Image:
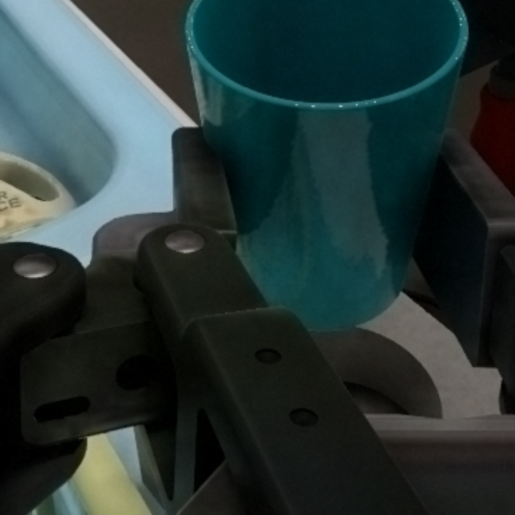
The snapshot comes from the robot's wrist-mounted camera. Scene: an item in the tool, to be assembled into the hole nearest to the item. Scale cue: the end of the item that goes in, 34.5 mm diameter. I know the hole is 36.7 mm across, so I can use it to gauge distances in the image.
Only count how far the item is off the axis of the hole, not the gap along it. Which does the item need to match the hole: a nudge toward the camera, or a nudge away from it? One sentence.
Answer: It needs a nudge toward the camera.

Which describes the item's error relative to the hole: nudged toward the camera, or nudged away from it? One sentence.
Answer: It's nudged away from the camera.

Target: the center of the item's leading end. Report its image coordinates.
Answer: (317, 263)

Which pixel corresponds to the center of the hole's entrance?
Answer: (340, 403)

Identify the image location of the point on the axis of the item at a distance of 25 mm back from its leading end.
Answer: (319, 160)

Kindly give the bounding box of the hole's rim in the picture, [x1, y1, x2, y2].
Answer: [242, 324, 442, 494]

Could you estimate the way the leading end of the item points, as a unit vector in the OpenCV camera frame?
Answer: [0.10, 0.79, 0.60]

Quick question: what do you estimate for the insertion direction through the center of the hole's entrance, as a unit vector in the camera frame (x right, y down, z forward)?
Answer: [0.10, 0.80, 0.60]

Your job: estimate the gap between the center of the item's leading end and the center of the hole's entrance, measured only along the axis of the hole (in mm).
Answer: 28.7

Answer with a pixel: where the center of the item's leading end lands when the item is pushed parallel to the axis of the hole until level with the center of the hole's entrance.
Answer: (315, 362)

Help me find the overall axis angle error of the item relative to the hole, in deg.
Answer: 0
